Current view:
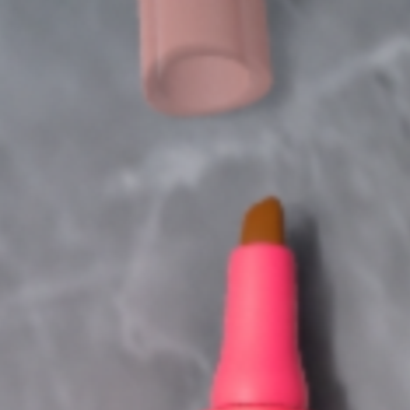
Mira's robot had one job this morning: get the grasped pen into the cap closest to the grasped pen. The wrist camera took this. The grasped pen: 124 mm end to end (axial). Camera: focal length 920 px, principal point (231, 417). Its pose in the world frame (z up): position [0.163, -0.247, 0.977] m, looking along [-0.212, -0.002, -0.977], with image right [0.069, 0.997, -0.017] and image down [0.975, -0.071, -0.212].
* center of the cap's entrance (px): (204, 83)
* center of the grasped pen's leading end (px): (267, 195)
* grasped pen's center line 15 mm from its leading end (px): (264, 320)
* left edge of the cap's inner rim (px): (159, 87)
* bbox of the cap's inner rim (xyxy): [159, 57, 248, 107]
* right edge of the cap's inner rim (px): (249, 79)
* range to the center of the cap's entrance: 11.7 cm
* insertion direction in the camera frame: [-0.07, -0.98, 0.21]
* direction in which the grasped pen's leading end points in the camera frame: [0.03, -0.98, 0.19]
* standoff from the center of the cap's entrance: 14.9 mm
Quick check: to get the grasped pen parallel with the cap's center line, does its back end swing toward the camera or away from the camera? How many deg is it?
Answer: 0.5 degrees toward
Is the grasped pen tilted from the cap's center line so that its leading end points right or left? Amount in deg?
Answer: 5.5 degrees right
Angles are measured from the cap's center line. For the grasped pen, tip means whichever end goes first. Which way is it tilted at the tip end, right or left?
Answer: right
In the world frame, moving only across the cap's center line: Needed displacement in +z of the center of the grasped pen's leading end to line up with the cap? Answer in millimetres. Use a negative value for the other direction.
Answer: 0.0
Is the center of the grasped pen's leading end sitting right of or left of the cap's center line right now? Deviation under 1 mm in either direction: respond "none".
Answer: right
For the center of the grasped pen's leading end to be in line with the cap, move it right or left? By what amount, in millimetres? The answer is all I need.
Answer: 6.4 mm left
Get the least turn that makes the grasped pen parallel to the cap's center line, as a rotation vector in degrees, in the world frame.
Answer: [0, -1, 6]
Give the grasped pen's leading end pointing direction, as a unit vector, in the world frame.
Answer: [-1.00, 0.10, 0.02]
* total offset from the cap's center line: 6.4 mm
